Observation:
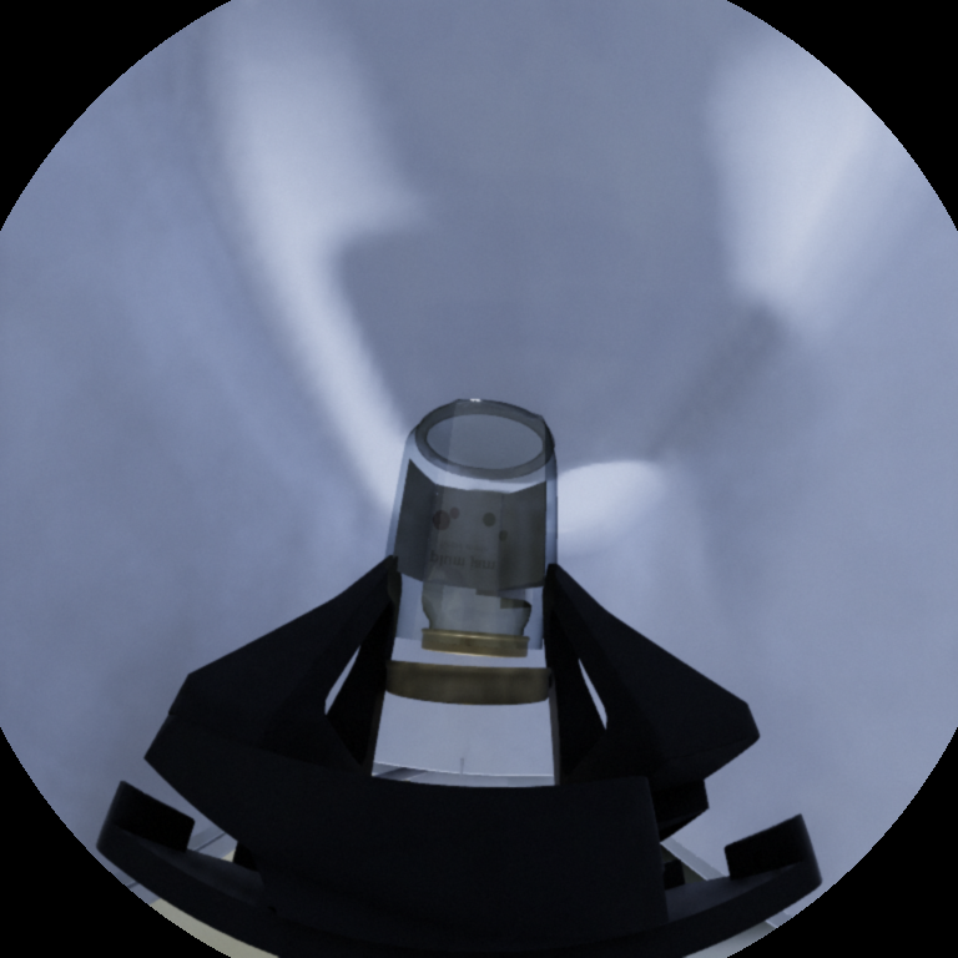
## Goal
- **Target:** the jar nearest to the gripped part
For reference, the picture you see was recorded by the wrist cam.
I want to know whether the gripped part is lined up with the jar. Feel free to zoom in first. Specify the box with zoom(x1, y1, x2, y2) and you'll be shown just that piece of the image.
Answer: zoom(300, 500, 600, 800)
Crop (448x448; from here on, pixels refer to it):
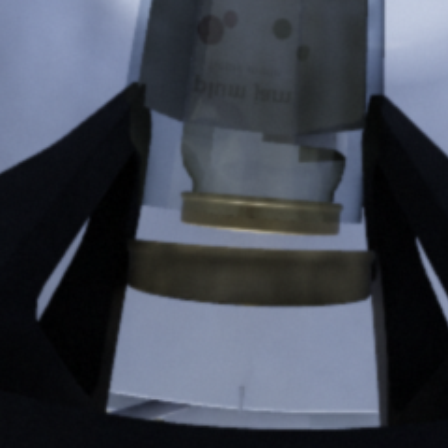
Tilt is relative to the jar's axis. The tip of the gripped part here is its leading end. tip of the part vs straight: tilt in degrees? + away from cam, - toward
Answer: +3.8°
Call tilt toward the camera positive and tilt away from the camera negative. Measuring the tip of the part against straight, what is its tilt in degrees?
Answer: -3.8°
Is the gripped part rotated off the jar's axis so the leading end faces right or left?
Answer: left
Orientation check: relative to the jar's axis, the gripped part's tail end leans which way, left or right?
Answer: right
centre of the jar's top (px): (249, 217)
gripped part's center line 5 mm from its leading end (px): (249, 273)
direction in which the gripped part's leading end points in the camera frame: [0.04, -0.87, 0.49]
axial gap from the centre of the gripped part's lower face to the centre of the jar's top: 0.0064 m
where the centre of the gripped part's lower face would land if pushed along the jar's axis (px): (253, 217)
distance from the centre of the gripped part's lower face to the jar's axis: 0.0066 m
